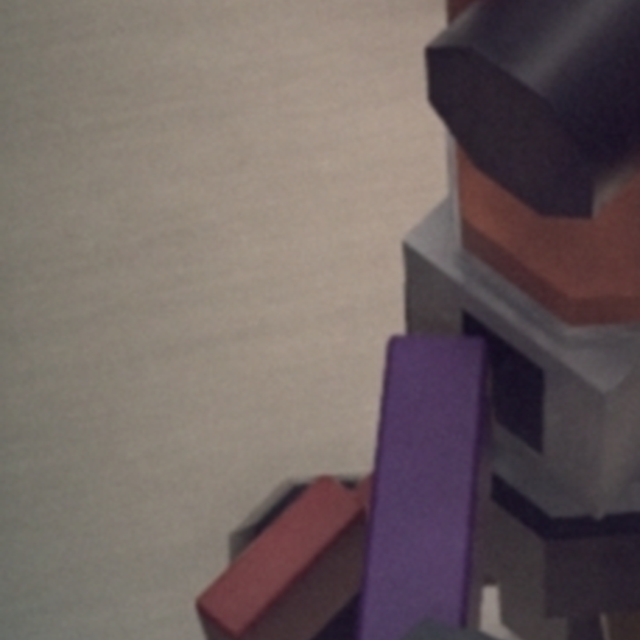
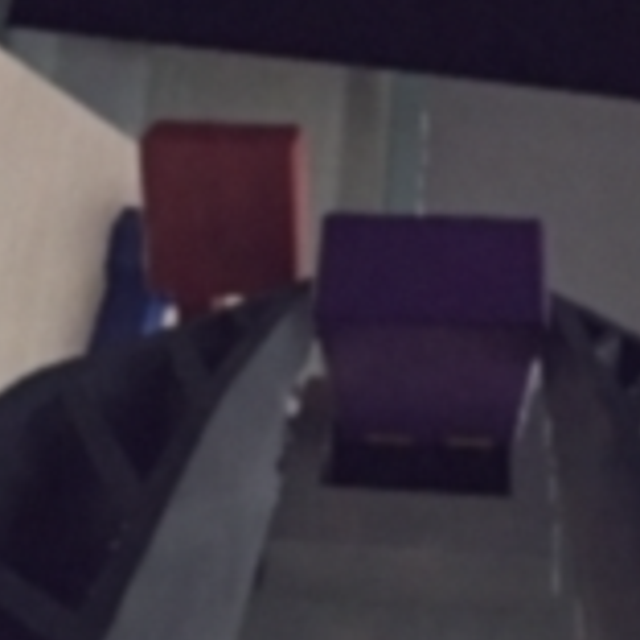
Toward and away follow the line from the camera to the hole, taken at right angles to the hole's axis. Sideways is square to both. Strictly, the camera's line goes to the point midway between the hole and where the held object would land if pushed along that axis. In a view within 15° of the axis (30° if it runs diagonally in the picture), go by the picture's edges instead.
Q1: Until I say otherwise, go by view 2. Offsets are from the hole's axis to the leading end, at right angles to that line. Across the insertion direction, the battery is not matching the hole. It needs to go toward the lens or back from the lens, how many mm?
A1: Toward the lens, 5 mm.
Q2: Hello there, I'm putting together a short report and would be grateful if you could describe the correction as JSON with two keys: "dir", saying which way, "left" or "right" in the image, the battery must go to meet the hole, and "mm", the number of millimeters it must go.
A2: {"dir": "left", "mm": 2}
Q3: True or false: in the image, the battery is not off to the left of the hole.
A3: True
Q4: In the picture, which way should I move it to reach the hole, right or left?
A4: left
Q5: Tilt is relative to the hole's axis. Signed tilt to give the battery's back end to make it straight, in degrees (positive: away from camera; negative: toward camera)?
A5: +37.4°
